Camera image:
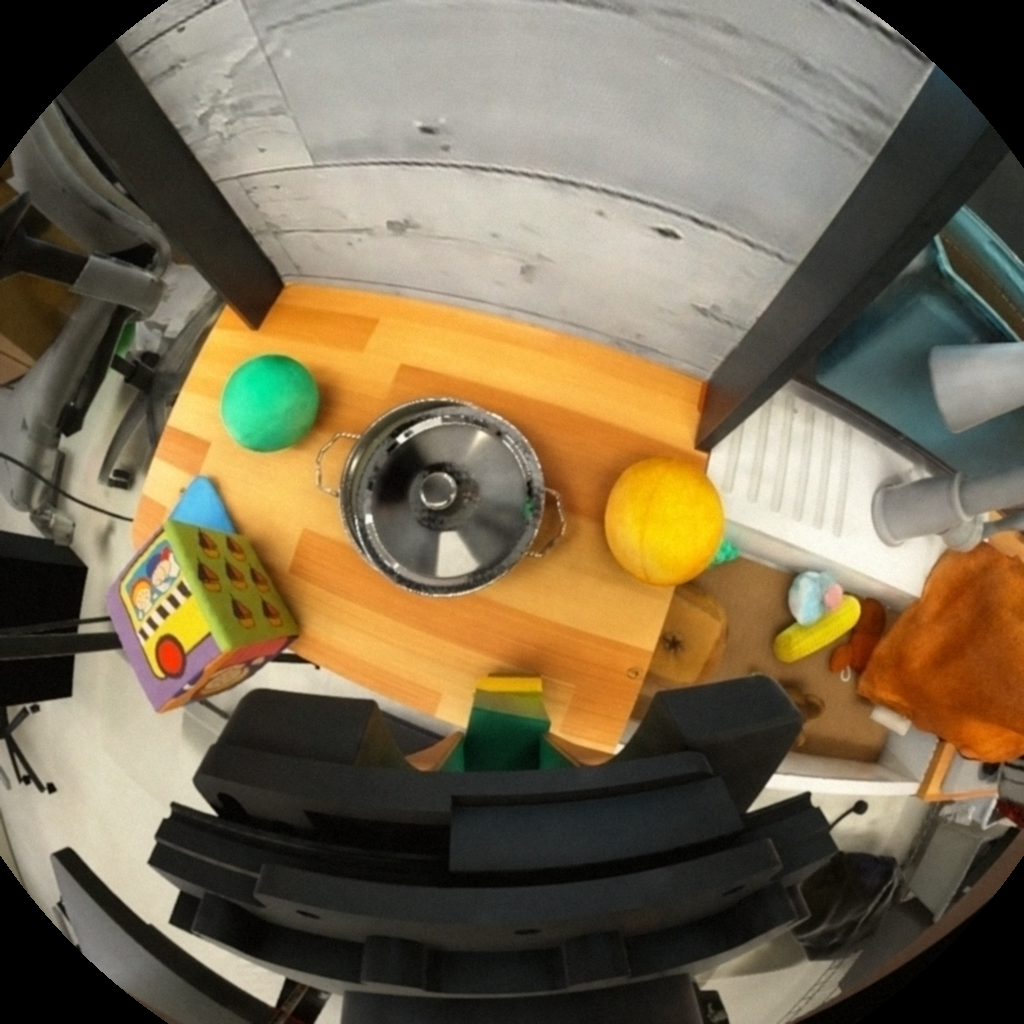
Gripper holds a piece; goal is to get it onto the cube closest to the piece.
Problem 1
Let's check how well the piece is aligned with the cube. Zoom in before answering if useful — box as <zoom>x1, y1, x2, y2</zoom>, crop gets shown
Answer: <zoom>450, 650, 580, 780</zoom>
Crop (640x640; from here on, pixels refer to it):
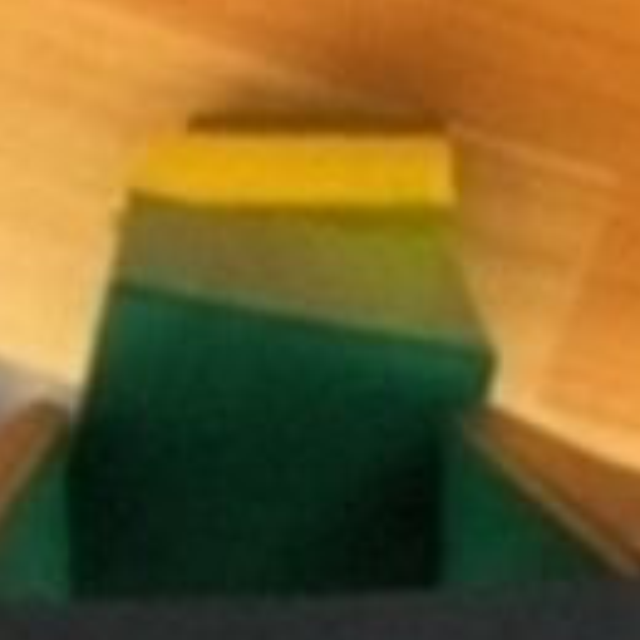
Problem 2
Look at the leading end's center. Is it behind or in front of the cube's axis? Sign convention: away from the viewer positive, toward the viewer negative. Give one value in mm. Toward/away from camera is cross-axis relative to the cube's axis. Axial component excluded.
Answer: 0.6
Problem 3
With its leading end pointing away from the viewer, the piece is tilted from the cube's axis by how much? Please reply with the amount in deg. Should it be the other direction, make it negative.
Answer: 1
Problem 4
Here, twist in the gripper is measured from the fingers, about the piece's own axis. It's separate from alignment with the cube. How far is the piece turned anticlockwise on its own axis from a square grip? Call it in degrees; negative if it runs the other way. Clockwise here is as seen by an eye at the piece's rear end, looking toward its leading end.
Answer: -13
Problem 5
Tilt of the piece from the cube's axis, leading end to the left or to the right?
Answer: left
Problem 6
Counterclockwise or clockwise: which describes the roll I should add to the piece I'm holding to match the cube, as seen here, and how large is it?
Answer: Counterclockwise, 12°.
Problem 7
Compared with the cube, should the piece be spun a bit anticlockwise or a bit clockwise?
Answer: anticlockwise
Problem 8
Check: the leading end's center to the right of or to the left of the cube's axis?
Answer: left
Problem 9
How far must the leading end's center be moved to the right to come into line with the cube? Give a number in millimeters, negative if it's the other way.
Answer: 1.8
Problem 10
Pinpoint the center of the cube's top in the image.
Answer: (280, 363)
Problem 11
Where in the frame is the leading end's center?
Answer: (257, 371)
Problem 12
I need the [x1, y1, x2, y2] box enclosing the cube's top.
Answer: [107, 198, 454, 516]
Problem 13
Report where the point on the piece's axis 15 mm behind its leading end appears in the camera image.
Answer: (260, 431)
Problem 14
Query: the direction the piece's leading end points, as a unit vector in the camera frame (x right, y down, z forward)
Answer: [-0.04, 0.17, 0.99]
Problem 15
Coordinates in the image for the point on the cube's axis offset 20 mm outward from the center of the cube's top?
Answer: (265, 443)
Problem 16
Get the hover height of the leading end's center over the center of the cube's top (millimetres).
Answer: 1.7
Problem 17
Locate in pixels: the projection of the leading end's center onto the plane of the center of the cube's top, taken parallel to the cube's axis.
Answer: (258, 365)
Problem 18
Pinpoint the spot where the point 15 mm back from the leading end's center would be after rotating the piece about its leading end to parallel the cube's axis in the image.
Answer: (243, 431)
